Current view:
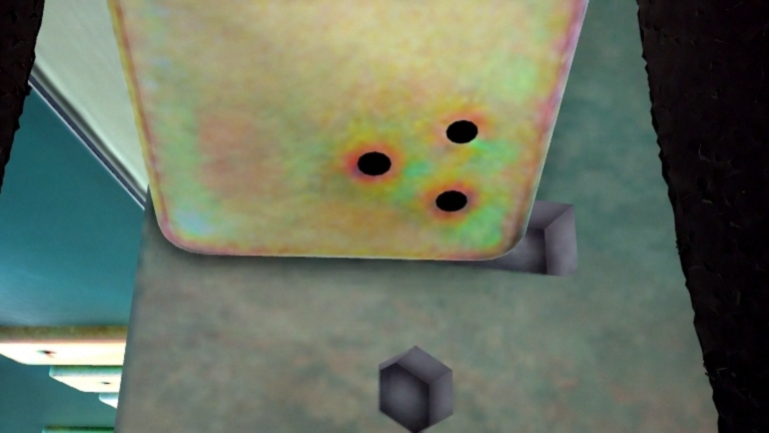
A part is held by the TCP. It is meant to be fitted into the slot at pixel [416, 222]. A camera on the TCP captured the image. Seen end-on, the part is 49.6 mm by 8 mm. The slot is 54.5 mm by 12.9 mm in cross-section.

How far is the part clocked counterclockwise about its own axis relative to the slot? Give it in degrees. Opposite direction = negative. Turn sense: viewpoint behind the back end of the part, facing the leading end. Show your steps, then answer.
Across its leading end, its midline runs from (182, 237) to (501, 244)
Matched to the slot, that would run from (181, 239) to (501, 242)
So it's rolled about 1° clockwise
So: -1

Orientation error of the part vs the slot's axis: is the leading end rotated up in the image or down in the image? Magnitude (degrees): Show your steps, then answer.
Leading end at (343, 241)
30 mm back along its center line: (346, 74)
If it were straight, that would be at (399, 146)
The difference has a component of 75.4 px up in the image
At about 7.8 px/mm, that's 75.4 / 7.8 = 9.7 mm
Its back end leans asin(9.7 / 30) = 19° that way, so its leading end points down in the image
So: 19° down

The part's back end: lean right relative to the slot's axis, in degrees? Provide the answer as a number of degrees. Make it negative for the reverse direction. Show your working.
Leading end at (343, 241)
30 mm back along its center line: (346, 74)
If it were straight, that would be at (399, 146)
The difference has a component of 48.7 px left
At about 8.72 px/mm, that's 48.7 / 8.72 = 5.6 mm
Its back end leans asin(5.6 / 30) = 11° that way, so its leading end points right
So: -11

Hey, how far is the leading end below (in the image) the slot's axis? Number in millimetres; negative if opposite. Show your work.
Leading end at (343, 241), slot at (416, 222)
Gap along the axis ≈ 7.1 mm
Pushed straight in, it lands at (333, 257)
Its miss has a component of 42.3 px down in the image
Scale that way ≈ 6.11 px/mm
Offset = 42.3 / 6.11 = 6.9 mm
So: 6.9

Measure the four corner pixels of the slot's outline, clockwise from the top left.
(244, 163), (573, 204), (579, 278), (237, 243)

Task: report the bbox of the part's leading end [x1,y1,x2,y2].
[178, 216, 504, 266]

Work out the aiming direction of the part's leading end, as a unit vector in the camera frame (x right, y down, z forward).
[-0.05, 0.66, 0.75]
